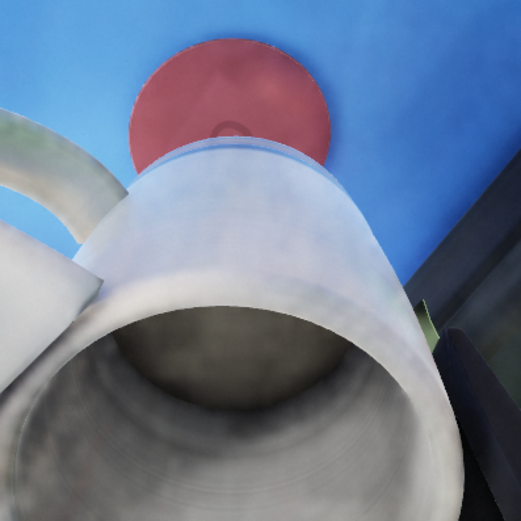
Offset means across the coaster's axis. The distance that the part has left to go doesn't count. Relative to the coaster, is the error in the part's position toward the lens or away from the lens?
Toward the lens
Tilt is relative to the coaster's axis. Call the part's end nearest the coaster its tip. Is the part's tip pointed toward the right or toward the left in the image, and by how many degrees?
Toward the right, 3°
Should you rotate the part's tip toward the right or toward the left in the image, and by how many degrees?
Toward the left, 3°
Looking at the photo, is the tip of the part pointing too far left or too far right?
It's pointing too far right.
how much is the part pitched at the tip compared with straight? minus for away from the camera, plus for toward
-14°
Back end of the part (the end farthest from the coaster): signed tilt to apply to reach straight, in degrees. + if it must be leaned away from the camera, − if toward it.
14°
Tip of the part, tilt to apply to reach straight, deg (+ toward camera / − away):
14°
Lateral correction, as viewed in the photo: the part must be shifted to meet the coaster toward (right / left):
Right
